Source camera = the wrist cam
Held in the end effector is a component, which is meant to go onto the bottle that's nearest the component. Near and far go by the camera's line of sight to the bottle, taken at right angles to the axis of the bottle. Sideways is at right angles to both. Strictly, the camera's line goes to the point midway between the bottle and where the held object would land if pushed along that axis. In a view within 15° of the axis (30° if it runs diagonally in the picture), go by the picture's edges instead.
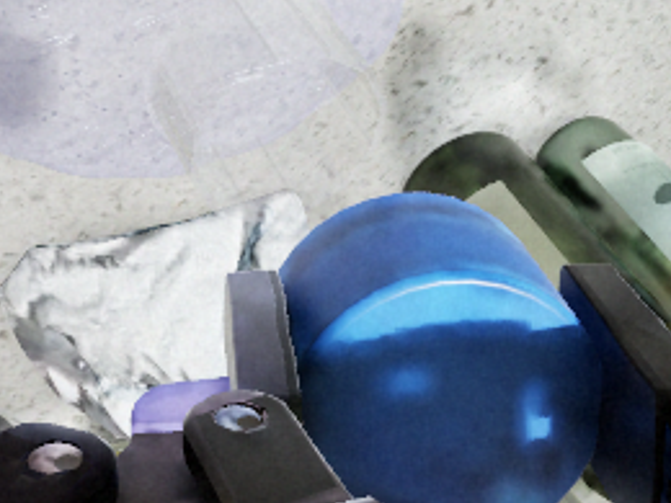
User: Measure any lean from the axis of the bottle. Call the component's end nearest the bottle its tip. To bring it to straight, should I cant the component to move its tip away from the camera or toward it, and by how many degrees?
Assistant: Tip toward the camera, 25°
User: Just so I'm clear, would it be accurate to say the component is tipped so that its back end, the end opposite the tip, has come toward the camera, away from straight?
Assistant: Yes
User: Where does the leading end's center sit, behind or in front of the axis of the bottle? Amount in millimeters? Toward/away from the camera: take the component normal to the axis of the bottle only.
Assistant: behind, 5.3 mm
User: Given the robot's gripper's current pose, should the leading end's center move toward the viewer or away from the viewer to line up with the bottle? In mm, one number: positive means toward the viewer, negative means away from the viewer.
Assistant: 5.3
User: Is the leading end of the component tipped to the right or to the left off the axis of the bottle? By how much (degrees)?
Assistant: right, 5 deg
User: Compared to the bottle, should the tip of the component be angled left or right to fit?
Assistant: Left.
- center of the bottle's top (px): (290,141)
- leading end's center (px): (400,319)
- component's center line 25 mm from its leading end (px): (443,416)
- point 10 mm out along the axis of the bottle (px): (315,178)
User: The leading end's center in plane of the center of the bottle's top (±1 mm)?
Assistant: no
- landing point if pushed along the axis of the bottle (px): (298,162)
